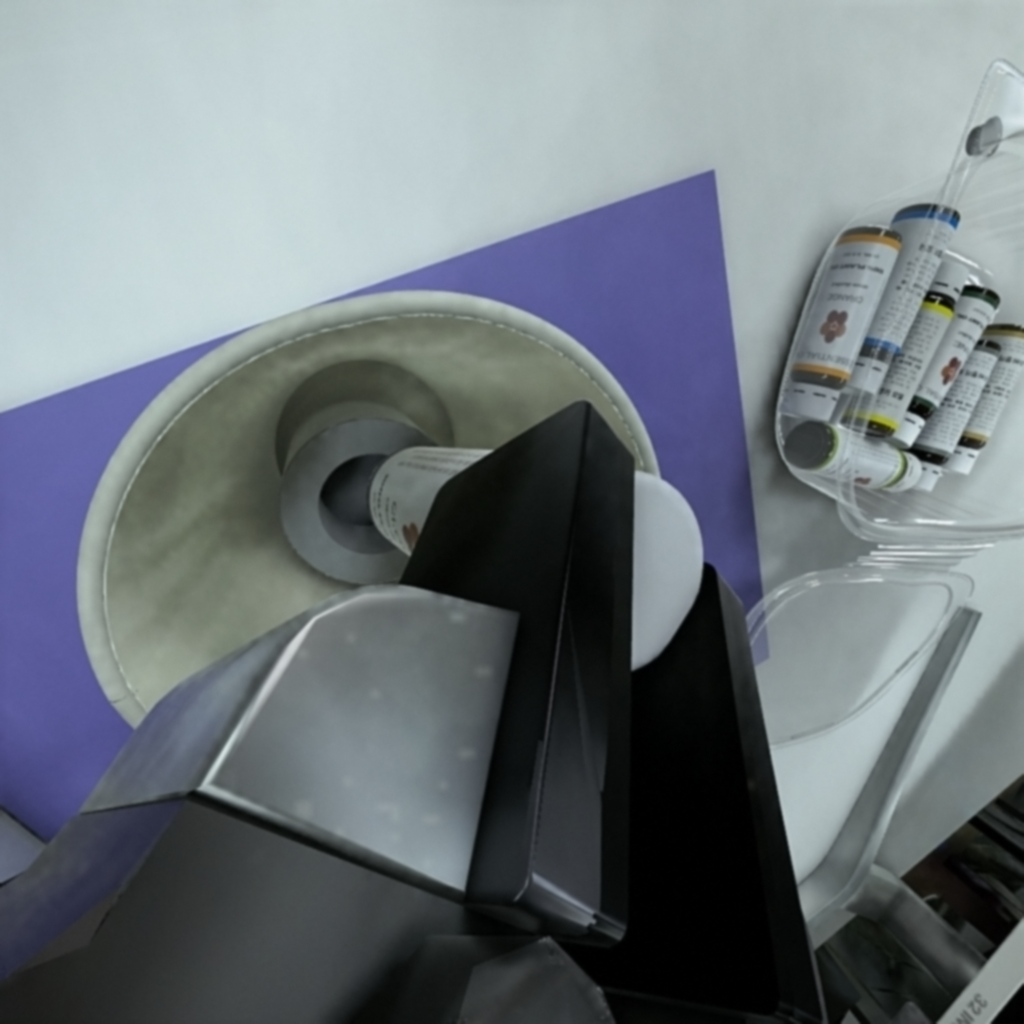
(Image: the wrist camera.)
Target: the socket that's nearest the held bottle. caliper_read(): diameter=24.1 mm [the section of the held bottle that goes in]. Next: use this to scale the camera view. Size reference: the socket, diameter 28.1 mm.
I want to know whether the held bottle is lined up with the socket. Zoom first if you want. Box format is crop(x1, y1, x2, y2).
crop(200, 310, 480, 590)
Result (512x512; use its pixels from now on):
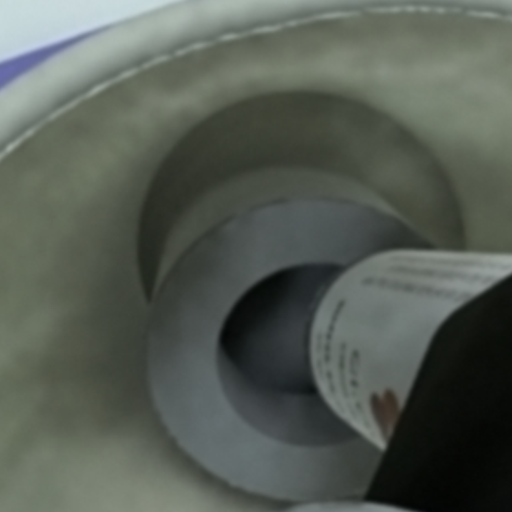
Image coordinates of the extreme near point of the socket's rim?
[277, 270]
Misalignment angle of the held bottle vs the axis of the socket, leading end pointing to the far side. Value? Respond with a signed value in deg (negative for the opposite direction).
8
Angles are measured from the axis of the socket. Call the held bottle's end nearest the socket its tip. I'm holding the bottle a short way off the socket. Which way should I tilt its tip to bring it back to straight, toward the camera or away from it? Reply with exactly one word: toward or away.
toward
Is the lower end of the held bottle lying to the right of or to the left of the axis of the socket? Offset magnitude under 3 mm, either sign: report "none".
Right
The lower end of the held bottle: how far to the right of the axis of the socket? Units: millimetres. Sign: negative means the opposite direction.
10.0
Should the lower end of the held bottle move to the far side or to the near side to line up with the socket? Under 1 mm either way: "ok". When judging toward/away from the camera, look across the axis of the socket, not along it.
Far side
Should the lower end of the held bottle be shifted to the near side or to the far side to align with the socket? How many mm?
Far side, 3.0 mm
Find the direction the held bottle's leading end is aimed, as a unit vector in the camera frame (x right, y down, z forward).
[-0.46, -0.12, 0.88]
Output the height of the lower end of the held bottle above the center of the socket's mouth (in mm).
14.6 mm
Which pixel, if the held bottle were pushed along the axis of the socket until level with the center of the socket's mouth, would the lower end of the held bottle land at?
[375, 311]
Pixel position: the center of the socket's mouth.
[319, 357]
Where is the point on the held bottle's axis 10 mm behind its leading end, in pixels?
[416, 348]
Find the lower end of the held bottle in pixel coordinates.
[393, 340]
